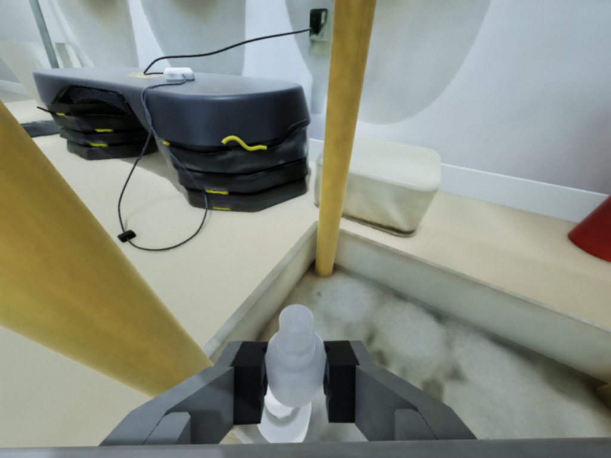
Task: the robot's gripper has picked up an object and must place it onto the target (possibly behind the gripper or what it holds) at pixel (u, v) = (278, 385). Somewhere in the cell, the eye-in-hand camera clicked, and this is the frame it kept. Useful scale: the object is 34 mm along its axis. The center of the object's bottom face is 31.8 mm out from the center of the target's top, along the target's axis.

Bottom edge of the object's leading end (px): (294, 407)
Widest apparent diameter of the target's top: 41 px
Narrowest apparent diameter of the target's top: 32 px
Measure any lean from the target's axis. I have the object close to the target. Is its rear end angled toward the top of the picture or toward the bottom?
Top
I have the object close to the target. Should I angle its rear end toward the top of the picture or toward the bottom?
Bottom
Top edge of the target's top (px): (279, 366)
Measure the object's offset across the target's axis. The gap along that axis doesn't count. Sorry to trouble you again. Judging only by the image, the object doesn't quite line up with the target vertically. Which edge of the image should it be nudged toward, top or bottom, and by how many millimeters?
Top, 2.7 mm
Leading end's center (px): (295, 372)
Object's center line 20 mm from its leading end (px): (295, 342)
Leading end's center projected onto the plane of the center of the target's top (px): (296, 391)
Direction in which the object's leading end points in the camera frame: [-0.03, 0.87, 0.50]
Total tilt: 11 deg
